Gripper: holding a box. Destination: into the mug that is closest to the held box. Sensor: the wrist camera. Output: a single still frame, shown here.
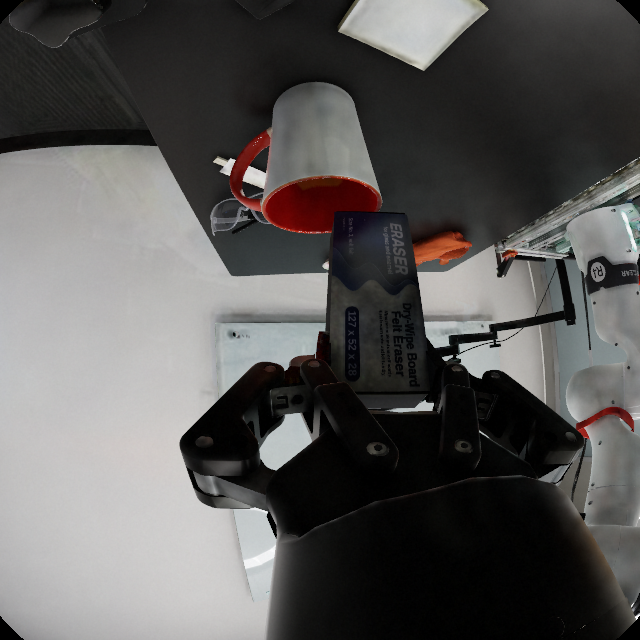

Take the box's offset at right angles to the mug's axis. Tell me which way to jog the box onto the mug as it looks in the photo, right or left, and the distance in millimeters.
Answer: Left, 31 millimeters
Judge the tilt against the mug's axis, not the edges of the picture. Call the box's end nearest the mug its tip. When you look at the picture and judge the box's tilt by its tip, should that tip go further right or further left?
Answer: The tip should go further left.
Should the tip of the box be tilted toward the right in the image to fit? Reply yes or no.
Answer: no
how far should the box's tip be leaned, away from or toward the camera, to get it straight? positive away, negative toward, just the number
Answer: -24°
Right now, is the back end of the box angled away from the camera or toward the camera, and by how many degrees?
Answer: Toward the camera, 24 degrees
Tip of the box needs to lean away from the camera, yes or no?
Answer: No
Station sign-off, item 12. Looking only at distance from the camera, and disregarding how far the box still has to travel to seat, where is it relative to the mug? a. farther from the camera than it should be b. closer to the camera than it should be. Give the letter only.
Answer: a
